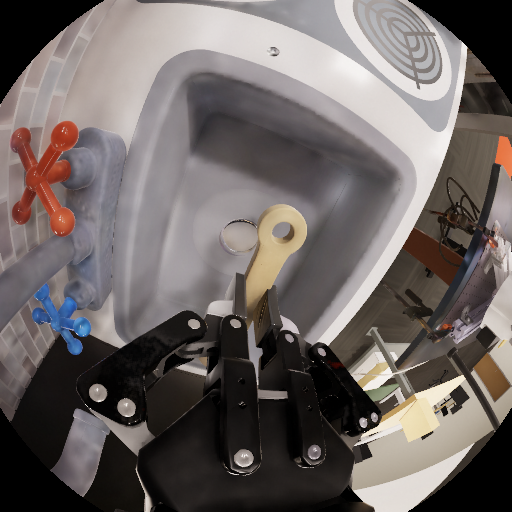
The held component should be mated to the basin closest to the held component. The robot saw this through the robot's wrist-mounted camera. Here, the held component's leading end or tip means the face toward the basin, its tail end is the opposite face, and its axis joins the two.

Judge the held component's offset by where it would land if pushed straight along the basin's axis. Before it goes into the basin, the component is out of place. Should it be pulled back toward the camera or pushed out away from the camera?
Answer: Pulled back
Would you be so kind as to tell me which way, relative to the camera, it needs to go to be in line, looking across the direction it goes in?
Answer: Toward the camera
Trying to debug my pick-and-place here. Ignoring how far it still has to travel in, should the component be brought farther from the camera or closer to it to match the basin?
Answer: Closer
